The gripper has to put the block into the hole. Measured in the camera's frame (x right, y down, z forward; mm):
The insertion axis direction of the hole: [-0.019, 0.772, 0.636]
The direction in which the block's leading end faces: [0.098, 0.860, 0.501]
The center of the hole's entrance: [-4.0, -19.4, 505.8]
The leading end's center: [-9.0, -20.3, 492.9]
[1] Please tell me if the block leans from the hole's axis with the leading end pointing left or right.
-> Right
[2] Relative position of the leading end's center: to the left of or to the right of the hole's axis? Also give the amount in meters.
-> 0.0051 m left
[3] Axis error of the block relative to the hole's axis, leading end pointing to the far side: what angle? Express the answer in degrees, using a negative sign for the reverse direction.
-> -9.3
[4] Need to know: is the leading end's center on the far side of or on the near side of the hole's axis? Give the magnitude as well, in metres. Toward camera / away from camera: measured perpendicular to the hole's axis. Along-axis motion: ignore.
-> 0.0093 m to the near side
